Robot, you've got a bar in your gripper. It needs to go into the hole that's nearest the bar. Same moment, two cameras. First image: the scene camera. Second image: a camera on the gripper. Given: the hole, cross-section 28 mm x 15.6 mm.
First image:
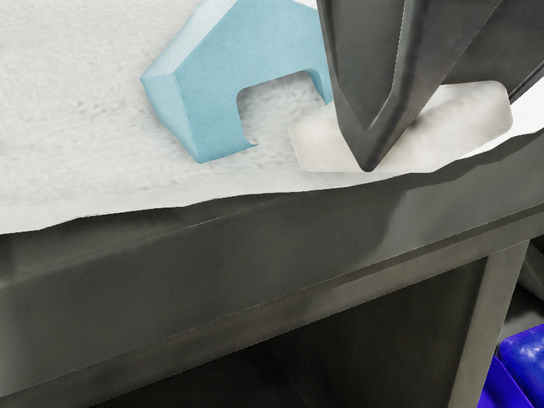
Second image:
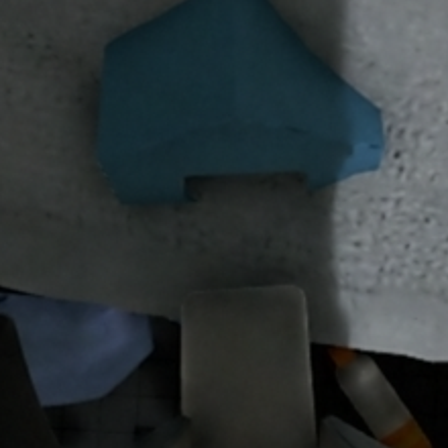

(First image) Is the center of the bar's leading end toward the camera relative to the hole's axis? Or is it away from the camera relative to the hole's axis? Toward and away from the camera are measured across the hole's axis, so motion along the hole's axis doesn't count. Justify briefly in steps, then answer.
The first image: leading end at (329, 129), hole at (283, 105)
The second image: leading end at (244, 293), hole at (244, 187)
Let g be the gap along the axis, d the offset away from the first image's camera, and s the offset downward in the first image
s ≈ 6.3 mm
In the first image it looks 11.6 mm out along the axis: 0.5 g + 0.87 d - 0.03 s = 11.6
In the second image it looks 22.5 mm out along the axis: 0.93 g + 0.09 d + 0.36 s = 22.5
Solving: g = 21.6 mm, d = 1.1 mm
So: Away

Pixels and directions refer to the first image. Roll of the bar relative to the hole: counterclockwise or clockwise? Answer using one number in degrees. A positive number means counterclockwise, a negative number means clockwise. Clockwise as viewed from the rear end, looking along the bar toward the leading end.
3

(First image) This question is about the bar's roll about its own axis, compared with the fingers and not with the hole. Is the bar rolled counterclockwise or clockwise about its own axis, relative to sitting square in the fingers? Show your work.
Across its leading end, its midline runs from (322, 106) to (336, 152)
Square in the fingers, that would run from (324, 105) to (334, 153)
So it's rolled about 6° counterclockwise
So: Counterclockwise

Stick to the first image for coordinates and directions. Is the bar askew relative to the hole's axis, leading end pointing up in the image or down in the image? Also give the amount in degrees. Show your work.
Leading end at (329, 129)
30 mm back along its center line: (408, 126)
If it were straight, that would be at (407, 132)
The difference has a component of 5.9 px up in the image
At about 4.68 px/mm, that's 5.9 / 4.68 = 1.3 mm
Its rear end leans asin(1.3 / 30) = 2° that way, so its leading end points down in the image
So: Down, 2°
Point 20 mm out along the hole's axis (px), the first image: (322, 104)
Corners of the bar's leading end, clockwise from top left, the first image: (282, 123), (359, 90), (372, 136), (298, 171)
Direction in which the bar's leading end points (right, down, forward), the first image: [-0.49, -0.07, 0.87]
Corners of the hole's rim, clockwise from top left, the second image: (176, 176), (309, 170), (307, 197), (184, 202)
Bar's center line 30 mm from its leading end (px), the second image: (251, 446)
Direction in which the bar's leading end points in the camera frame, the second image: [-0.06, -0.86, 0.50]
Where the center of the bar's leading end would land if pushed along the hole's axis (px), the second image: (242, 197)
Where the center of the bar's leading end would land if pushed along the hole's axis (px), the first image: (286, 128)
